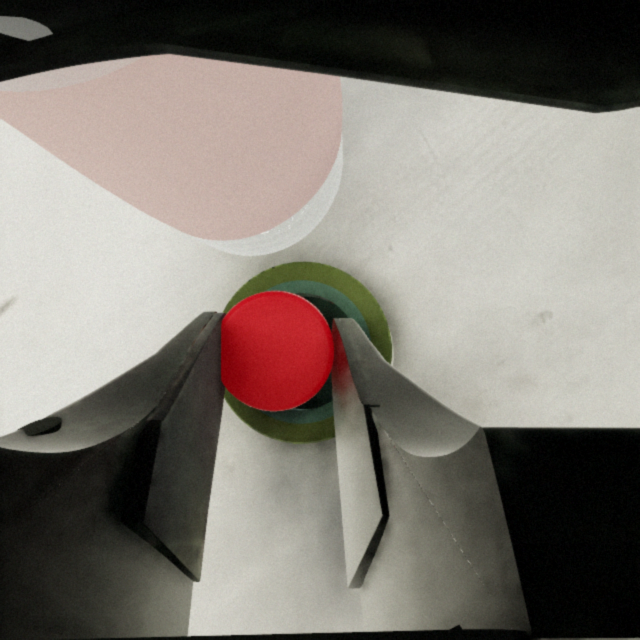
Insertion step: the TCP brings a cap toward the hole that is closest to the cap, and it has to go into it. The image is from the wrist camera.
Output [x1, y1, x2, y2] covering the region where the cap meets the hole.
[150, 230, 390, 470]
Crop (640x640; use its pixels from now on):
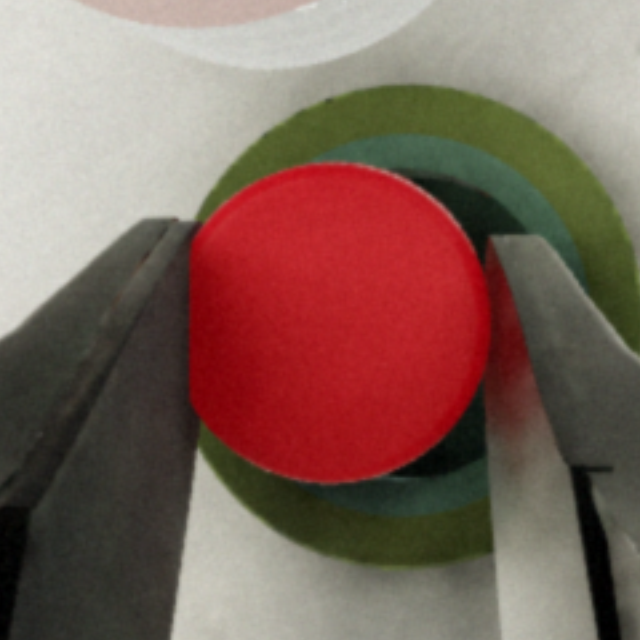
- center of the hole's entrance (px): [399, 322]
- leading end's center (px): [335, 315]
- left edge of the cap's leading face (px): [182, 318]
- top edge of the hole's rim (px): [400, 168]
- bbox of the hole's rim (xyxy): [249, 168, 554, 479]
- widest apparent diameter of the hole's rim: 313 px
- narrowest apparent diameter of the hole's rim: 304 px
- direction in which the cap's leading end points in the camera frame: [-0.03, -0.04, 1.00]
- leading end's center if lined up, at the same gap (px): [377, 316]
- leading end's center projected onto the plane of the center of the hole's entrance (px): [361, 321]

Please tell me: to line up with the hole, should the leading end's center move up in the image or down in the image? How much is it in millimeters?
0 mm

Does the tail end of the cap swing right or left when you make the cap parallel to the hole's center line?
left

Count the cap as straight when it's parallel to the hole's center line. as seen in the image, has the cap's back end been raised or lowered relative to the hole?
it's been lowered.
